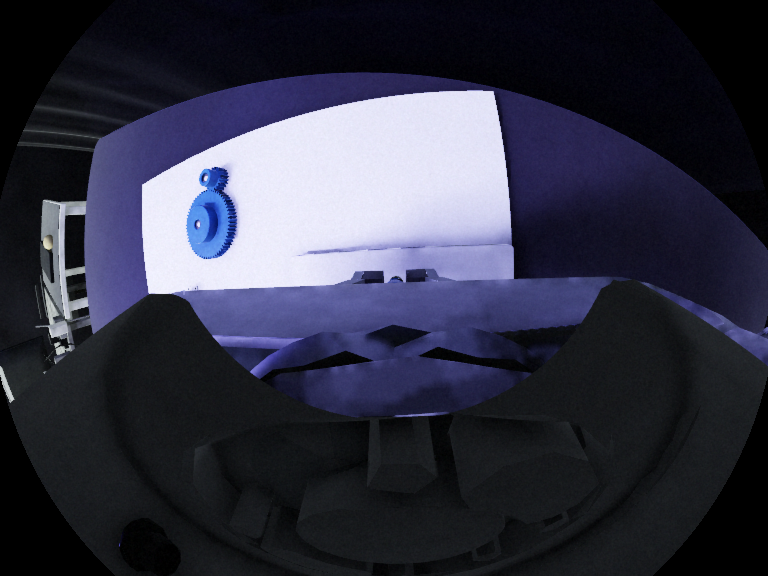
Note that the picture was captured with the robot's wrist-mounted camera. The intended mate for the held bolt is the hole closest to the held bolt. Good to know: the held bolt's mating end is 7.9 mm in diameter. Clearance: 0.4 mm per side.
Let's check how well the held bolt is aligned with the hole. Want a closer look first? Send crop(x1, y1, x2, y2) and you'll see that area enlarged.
crop(360, 240, 460, 340)
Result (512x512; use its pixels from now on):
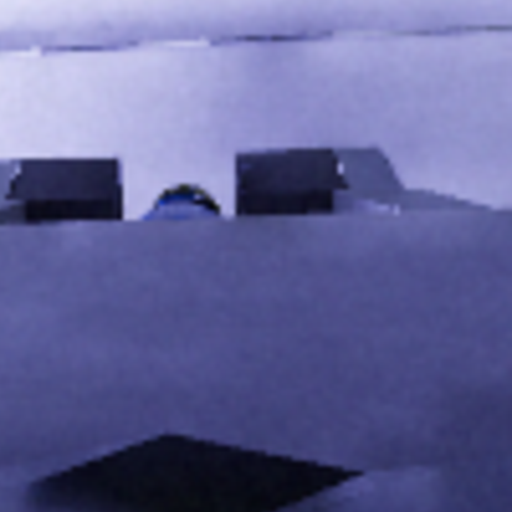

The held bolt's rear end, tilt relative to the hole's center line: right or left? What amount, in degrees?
Hard to tell from this view: somewhere between 19° left and 64° right. A closer look or another angle would help.

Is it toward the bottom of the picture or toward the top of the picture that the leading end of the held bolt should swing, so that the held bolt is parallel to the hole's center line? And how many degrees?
Can't tell exactly from this view: probably between 58° up and 26° down. I'd look again from closer, or from another side.

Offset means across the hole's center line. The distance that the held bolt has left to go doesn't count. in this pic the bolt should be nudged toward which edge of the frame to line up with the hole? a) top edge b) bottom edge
b

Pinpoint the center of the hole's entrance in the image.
(186, 221)

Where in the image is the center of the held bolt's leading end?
(184, 224)

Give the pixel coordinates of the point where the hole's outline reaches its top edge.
(186, 185)

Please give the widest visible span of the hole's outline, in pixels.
73

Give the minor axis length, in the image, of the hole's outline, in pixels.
70

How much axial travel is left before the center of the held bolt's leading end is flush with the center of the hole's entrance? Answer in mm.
Can't tell exactly from nearly end-on: about 1 to 19 mm. A side view would settle it.

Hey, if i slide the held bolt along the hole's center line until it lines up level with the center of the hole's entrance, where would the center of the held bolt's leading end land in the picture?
(199, 208)

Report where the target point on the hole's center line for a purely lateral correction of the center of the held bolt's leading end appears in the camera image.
(170, 237)
